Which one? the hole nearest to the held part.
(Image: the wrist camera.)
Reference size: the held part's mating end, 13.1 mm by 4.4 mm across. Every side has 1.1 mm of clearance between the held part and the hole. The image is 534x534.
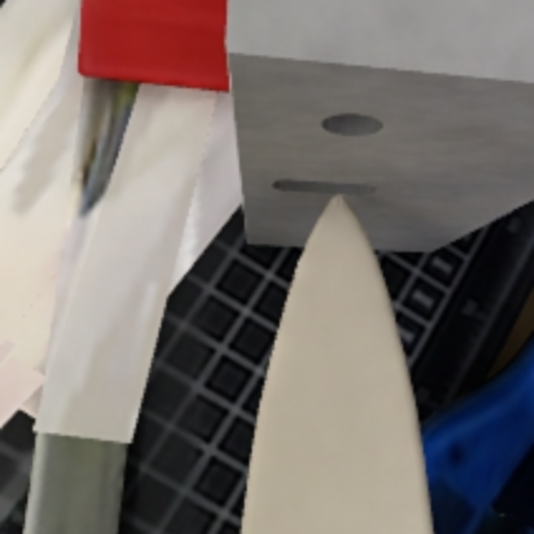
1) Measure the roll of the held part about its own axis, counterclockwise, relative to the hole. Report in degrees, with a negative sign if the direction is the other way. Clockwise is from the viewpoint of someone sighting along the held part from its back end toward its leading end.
+8

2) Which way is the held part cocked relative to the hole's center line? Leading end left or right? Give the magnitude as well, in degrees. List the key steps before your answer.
Leading end at (339, 196)
30 mm back along its center line: (337, 405)
If it were straight, that would be at (333, 406)
The difference has a component of 3.2 px right
At about 7.52 px/mm, that's 3.2 / 7.52 = 0.4 mm
Its back end leans asin(0.4 / 30) = 1° that way, so its leading end points left
Final answer: Left, 1 degree

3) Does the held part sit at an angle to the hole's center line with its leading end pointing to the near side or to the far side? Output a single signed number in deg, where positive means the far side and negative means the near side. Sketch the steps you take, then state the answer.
If it were straight, the held part would be seen about 76° from end-on
It's seen about 63° from end-on
Its back end leans 76 - 63 = 13° to the near side, so its leading end points to the far side
Final answer: +13

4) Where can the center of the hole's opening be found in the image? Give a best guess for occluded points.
(324, 187)

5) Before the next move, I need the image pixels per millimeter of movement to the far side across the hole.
1.7

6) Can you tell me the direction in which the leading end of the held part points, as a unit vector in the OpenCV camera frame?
[-0.02, -0.92, 0.38]

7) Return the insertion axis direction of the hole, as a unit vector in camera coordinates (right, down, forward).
[0.02, -0.99, 0.16]

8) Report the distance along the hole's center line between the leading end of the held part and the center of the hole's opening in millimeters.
1.6 mm

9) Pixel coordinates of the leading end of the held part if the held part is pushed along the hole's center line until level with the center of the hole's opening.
(339, 185)

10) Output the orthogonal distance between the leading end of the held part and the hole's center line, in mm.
2.6 mm
